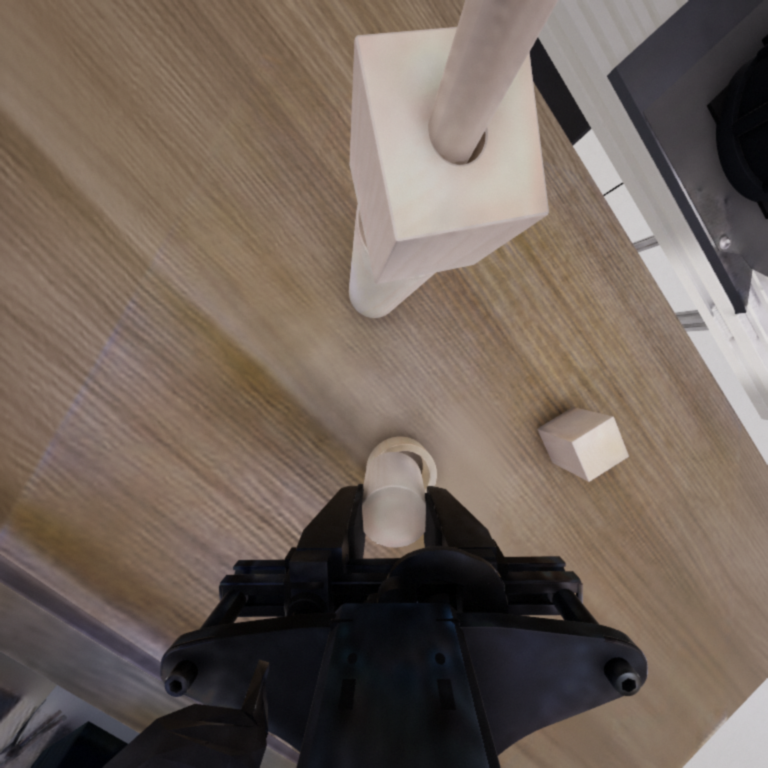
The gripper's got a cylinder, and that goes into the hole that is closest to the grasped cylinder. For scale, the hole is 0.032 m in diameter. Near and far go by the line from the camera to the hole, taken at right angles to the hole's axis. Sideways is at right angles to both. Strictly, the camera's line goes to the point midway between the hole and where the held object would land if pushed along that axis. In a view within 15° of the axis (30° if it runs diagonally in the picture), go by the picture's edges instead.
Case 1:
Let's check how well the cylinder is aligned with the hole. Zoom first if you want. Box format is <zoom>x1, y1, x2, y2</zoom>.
<zoom>300, 410, 460, 570</zoom>
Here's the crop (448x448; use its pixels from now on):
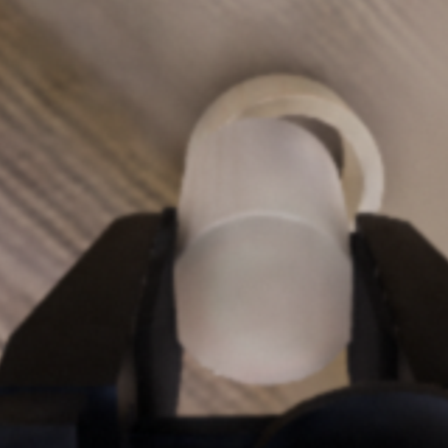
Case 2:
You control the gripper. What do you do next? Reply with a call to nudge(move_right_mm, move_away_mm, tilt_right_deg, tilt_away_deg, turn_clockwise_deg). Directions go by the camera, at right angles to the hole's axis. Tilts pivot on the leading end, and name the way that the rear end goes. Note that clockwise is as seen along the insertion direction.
nudge(5.1, 12.1, 11, -1, 0)
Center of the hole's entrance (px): (289, 190)
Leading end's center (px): (261, 189)
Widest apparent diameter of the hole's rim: 156 px
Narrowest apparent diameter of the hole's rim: 143 px
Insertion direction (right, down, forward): [-0.15, -0.11, 0.98]
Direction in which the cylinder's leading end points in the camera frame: [0.02, -0.20, 0.98]
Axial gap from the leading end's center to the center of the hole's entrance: 17.6 mm
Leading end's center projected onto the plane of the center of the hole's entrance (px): (245, 151)
